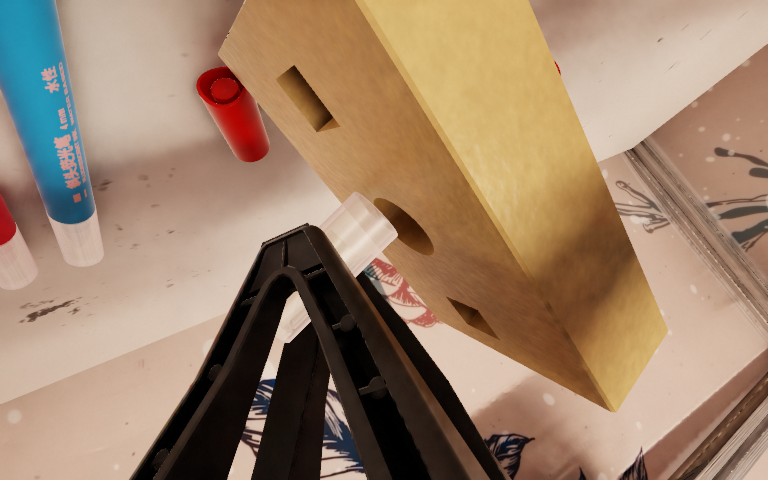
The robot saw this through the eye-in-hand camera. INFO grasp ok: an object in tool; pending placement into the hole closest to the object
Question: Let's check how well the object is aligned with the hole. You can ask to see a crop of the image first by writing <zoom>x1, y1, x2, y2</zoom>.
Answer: <zoom>250, 140, 490, 380</zoom>
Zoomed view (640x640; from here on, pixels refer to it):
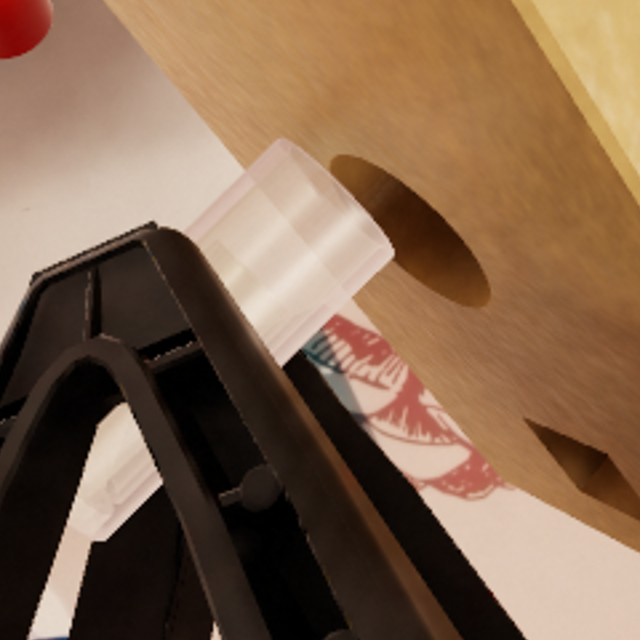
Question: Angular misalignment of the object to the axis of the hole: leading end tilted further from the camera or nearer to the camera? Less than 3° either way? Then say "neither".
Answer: Nearer
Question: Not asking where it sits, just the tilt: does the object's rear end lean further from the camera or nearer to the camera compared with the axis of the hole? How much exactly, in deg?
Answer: Further, 9°
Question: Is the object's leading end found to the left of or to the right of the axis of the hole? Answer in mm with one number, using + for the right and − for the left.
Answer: -7.0
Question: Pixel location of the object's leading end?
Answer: [337, 196]
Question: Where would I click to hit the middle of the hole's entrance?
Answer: [407, 233]
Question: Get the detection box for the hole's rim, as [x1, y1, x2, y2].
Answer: [329, 154, 490, 308]
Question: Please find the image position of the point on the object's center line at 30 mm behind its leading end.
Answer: [99, 430]
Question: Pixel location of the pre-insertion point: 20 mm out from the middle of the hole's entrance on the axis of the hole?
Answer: [256, 393]
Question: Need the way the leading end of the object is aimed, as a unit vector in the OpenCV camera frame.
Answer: [0.70, -0.70, 0.10]
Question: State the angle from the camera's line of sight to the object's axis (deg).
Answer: 82°
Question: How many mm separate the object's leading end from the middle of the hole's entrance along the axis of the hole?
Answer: 1.7 mm
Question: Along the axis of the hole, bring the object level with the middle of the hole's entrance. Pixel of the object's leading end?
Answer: [349, 184]
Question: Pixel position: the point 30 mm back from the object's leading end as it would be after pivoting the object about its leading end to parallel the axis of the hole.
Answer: [100, 438]
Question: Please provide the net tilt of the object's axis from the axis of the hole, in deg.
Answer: 9°
